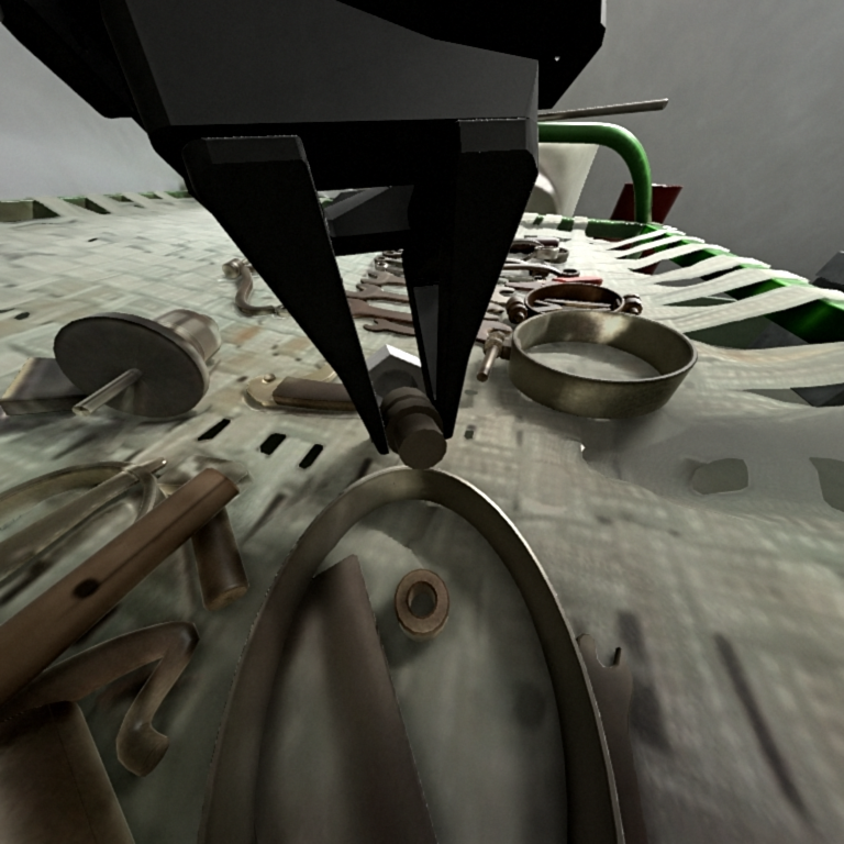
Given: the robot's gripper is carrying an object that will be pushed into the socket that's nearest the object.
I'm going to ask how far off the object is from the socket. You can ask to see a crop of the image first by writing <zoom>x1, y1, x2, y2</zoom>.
<zoom>330, 340, 470, 480</zoom>
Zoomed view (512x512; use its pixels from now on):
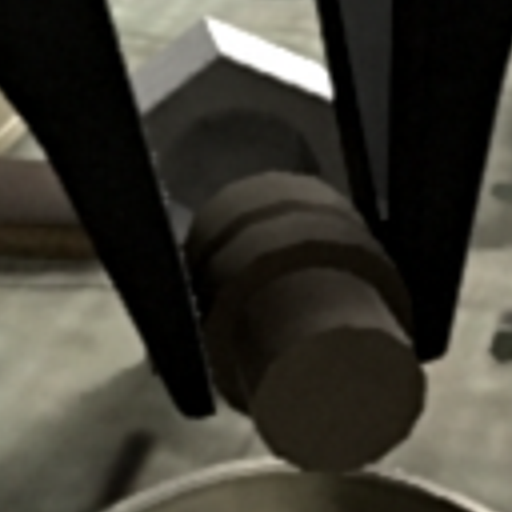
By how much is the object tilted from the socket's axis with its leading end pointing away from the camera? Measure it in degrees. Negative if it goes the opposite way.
-1
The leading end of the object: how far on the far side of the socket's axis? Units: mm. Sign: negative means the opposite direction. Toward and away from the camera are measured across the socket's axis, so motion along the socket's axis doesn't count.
-4.1
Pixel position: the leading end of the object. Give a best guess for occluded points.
(275, 260)
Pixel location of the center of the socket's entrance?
(240, 189)
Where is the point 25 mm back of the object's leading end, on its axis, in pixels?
(327, 380)
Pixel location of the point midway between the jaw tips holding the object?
(308, 371)
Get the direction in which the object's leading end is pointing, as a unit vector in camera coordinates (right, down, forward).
[-0.25, -0.47, 0.85]
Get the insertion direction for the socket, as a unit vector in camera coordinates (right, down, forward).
[-0.23, -0.47, 0.85]
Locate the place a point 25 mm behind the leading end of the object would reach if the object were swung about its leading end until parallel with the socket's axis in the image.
(321, 379)
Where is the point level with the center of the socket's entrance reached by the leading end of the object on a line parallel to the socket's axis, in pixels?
(236, 162)
